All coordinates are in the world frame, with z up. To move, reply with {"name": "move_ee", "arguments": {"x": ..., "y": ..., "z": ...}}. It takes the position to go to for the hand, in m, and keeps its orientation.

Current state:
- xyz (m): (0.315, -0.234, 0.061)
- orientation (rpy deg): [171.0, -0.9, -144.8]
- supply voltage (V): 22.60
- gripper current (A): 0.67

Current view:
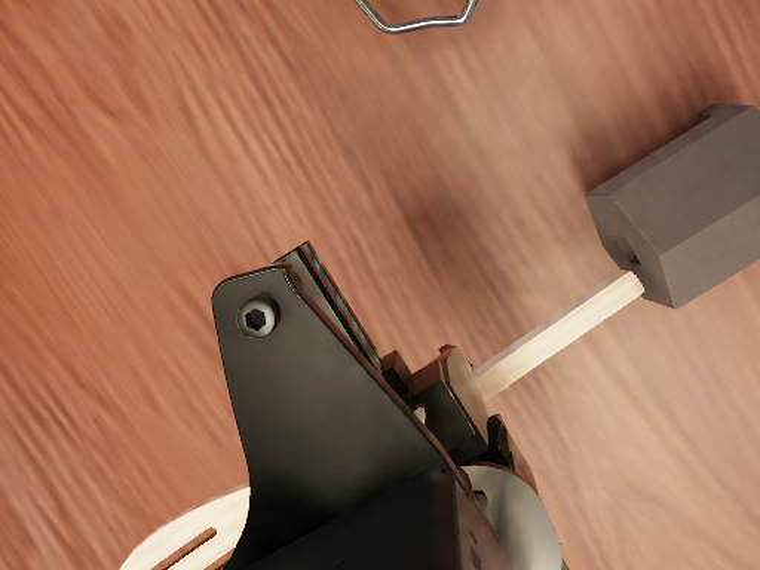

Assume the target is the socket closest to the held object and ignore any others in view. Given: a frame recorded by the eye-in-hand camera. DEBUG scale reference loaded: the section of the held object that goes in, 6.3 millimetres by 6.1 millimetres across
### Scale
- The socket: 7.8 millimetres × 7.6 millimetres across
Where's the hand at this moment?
(0.315, -0.234, 0.061)
